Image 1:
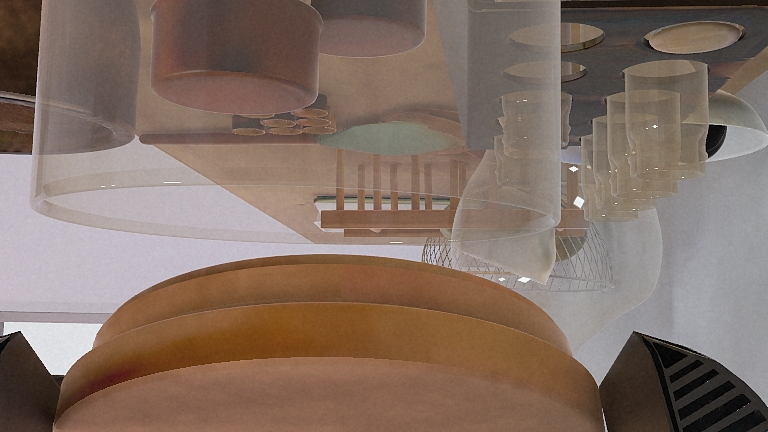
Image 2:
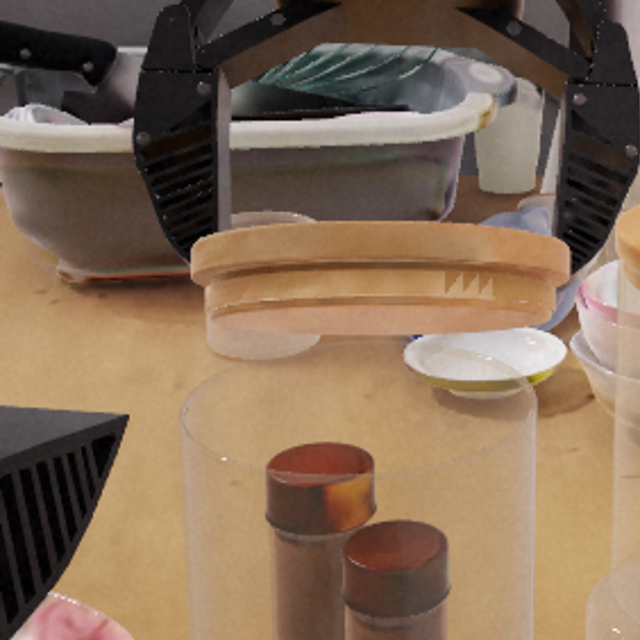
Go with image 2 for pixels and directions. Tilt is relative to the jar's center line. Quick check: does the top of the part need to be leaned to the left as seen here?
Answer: Yes.

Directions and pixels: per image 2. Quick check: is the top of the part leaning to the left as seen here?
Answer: No.

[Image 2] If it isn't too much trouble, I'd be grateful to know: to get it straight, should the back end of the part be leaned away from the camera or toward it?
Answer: Toward

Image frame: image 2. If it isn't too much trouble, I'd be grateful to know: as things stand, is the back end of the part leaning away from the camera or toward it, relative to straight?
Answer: Away

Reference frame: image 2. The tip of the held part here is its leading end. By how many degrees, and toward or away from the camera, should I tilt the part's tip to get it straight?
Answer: 25 degrees, away from the camera.

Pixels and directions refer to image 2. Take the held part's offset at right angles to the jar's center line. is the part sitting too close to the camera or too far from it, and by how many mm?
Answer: too close to the camera, 10 mm

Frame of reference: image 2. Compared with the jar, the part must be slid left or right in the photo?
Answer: Left

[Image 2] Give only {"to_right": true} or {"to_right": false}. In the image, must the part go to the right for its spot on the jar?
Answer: {"to_right": false}
